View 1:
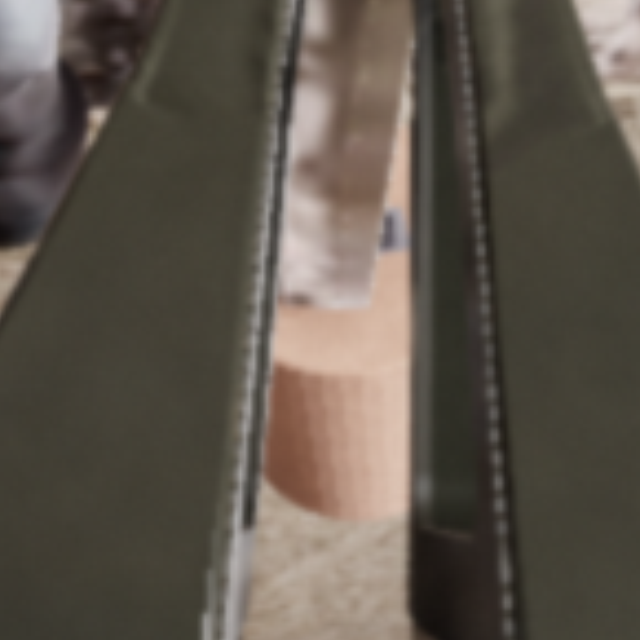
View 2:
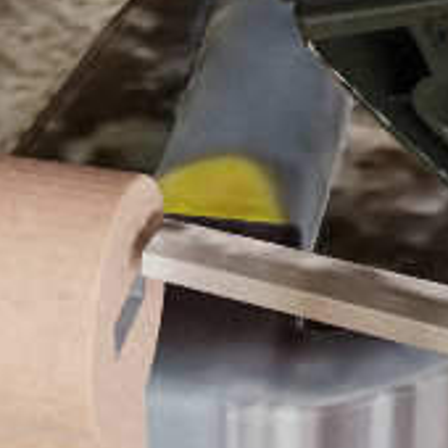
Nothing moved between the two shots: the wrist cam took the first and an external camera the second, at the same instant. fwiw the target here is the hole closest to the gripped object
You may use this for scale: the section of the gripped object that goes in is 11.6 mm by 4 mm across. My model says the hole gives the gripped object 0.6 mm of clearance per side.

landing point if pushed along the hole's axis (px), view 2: [134, 243]
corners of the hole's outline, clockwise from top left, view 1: [292, 228], [391, 211], [399, 247], [298, 264]
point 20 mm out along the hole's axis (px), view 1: [338, 153]
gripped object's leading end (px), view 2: [150, 245]
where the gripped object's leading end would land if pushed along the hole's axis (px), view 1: [327, 304]
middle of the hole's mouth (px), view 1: [345, 237]
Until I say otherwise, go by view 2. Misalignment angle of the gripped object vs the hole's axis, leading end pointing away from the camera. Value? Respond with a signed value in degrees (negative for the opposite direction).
3
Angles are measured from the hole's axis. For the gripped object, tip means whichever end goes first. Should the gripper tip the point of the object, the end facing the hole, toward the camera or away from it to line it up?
Toward the camera
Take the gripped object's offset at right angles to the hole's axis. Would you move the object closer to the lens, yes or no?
No
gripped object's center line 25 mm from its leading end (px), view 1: [336, 180]
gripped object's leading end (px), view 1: [326, 296]
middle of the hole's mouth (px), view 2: [130, 310]
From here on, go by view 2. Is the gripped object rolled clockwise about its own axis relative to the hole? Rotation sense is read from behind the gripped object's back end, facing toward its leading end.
yes
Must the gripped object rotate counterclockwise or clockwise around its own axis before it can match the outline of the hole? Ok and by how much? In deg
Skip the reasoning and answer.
12 degrees counterclockwise
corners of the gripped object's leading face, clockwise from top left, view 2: [165, 216], [163, 241], [135, 274], [137, 249]
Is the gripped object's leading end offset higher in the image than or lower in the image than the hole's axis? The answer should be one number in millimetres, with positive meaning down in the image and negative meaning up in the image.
-9.2
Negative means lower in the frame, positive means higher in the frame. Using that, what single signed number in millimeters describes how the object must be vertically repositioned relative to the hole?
-9.2 mm
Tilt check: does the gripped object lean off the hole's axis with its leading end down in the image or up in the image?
up
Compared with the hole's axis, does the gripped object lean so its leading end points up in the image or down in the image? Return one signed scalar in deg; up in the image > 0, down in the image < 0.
6
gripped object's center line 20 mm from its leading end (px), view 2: [287, 279]
